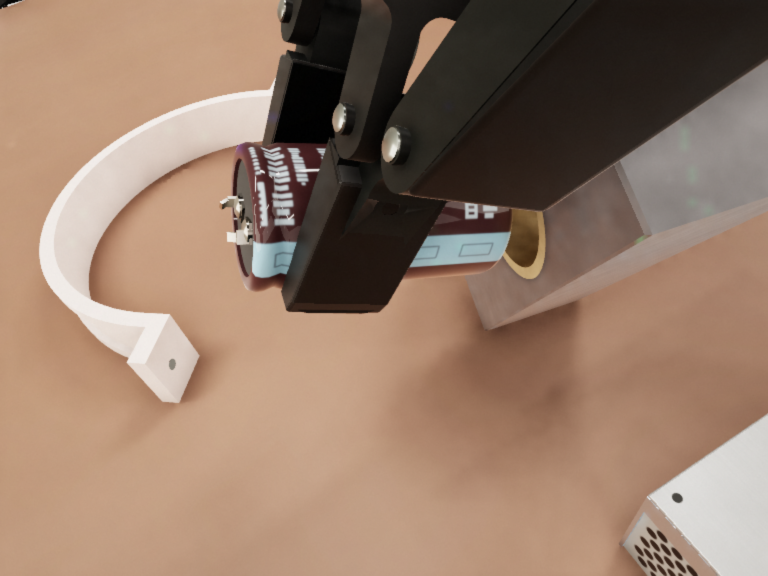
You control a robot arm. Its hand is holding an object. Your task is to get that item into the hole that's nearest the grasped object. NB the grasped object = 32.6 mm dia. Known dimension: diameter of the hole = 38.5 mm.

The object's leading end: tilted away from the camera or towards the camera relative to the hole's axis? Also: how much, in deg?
18° away
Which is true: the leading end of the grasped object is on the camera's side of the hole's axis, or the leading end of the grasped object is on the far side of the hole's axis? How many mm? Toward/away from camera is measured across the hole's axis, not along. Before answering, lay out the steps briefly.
Leading end at (477, 211), hole at (504, 198)
Gap along the axis ≈ 8.4 mm
Pushed straight in, it lands at (507, 202)
Its miss has a component of 1.8 px towards the camera
Scale that way ≈ 1.28 px/mm
Offset = 1.8 / 1.28 = 1.4 mm
Final answer: 1.4 mm to the camera's side
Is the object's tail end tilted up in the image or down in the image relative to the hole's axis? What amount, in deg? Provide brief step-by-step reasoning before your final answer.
Leading end at (477, 211)
50 mm back along its center line: (289, 217)
If it were straight, that would be at (294, 270)
The difference has a component of 49.1 px up in the image
At about 4.18 px/mm, that's 49.1 / 4.18 = 11.7 mm
Its tail end leans asin(11.7 / 50) = 14° that way, so its leading end points down in the image
Final answer: 14° up
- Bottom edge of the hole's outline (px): (525, 267)
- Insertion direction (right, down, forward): [0.95, -0.31, 0.08]
